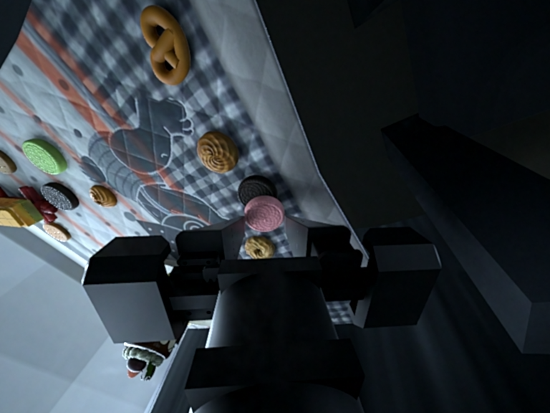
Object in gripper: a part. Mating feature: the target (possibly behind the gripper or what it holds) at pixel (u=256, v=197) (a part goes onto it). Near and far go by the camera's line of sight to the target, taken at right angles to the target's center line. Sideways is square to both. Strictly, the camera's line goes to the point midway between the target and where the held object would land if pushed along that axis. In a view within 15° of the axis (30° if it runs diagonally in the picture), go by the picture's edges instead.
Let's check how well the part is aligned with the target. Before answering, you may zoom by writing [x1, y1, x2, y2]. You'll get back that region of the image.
[220, 160, 320, 260]
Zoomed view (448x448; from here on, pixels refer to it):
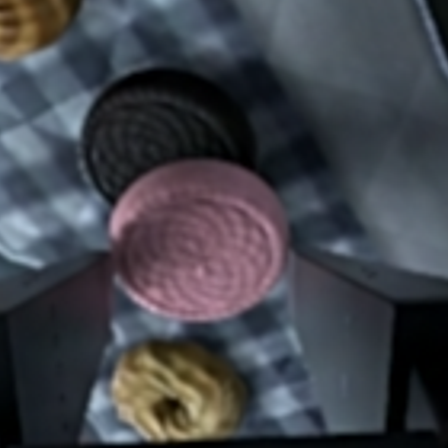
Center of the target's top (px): (162, 167)
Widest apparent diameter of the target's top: 178 px
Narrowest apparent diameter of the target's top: 140 px
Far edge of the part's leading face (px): (173, 291)
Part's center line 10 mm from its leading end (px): (200, 258)
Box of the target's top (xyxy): [76, 87, 249, 237]
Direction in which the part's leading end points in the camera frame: [-0.06, -0.60, 0.80]
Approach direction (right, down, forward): [0.19, -0.58, 0.79]
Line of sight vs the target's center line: 37 deg
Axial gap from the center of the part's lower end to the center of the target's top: 7.7 mm
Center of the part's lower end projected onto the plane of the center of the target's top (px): (207, 209)
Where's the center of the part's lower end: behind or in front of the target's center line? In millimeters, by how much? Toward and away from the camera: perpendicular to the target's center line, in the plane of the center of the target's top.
Behind, 6.3 mm
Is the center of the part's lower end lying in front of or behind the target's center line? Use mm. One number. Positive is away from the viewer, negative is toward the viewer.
6.3
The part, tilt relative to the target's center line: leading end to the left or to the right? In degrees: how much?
Left, 14 deg
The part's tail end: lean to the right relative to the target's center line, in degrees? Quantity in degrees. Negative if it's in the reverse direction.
14
